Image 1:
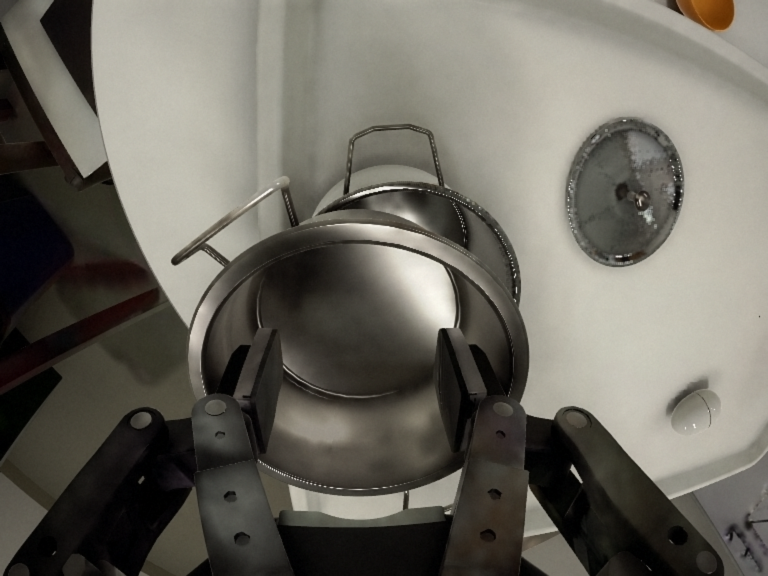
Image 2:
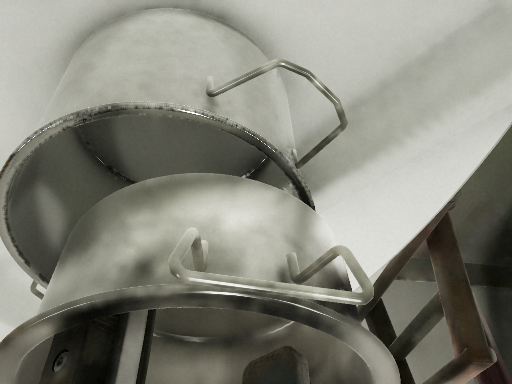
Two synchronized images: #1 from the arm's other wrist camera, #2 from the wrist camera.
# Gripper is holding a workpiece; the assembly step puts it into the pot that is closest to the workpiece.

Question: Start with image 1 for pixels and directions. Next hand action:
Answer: Shift the workpiece 0.0172 m right and 0.0008 m to the near side. Then slide it straight in.
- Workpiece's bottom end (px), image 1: (358, 317)
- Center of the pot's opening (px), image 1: (402, 307)
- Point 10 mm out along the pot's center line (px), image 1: (405, 320)
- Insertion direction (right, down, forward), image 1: [-0.06, -0.44, 0.90]
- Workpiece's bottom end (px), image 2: (206, 268)
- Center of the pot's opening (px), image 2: (160, 239)
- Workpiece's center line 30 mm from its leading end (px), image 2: (201, 354)
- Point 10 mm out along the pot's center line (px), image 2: (157, 265)
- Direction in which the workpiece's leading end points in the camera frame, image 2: [-0.03, -0.68, 0.73]
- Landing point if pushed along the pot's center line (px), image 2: (207, 261)
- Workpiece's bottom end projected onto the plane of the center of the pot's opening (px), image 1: (358, 314)
